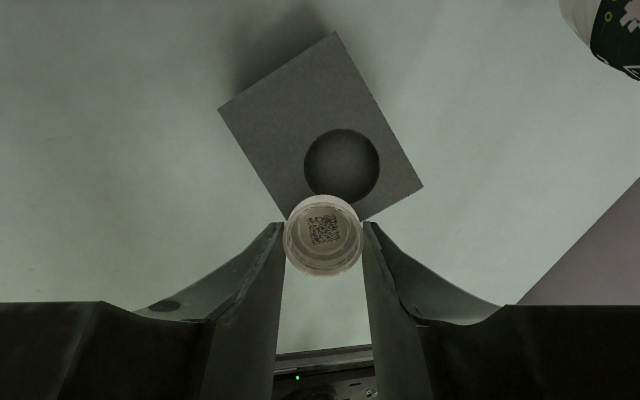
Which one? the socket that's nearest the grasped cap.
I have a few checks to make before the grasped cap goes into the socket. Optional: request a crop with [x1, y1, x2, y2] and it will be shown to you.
[220, 100, 510, 390]
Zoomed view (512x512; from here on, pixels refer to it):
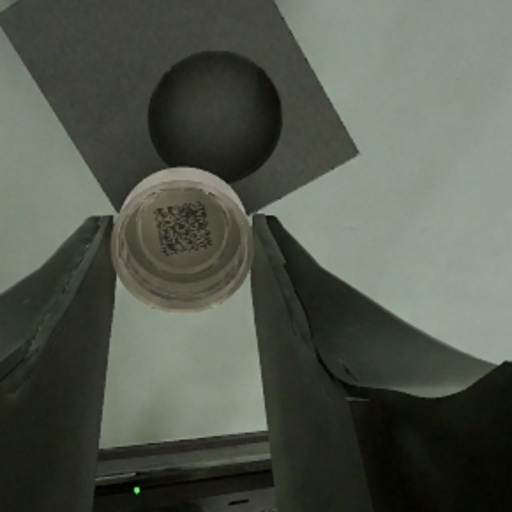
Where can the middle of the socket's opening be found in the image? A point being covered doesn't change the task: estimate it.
[214, 119]
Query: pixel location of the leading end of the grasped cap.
[183, 226]
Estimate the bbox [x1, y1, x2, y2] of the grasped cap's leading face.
[120, 165, 246, 284]
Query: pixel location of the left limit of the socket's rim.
[147, 118]
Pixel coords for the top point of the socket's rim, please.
[215, 50]
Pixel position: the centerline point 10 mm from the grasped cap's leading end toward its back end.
[182, 242]
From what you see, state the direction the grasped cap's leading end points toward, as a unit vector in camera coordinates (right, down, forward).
[0.03, -0.26, 0.96]
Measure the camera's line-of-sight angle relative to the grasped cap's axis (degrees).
19.6°
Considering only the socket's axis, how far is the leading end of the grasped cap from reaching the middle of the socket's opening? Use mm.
Hard to tell when looking along the axis: about 3 to 21 mm. A side view would settle it.
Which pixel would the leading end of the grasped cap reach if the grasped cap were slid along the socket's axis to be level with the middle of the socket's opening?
[188, 207]
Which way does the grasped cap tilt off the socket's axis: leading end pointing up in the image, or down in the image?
Up
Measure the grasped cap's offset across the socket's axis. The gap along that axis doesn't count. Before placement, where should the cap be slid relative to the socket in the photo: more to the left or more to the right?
It should be slid more to the right.
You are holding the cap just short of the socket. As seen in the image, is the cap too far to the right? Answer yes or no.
No
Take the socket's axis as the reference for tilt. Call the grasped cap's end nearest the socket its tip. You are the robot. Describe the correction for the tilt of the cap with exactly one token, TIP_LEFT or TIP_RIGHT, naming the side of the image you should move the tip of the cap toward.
TIP_RIGHT
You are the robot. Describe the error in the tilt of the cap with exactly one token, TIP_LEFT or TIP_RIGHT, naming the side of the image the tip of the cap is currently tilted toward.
TIP_LEFT
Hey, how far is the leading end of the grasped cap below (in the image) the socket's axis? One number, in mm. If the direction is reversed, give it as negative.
22.8
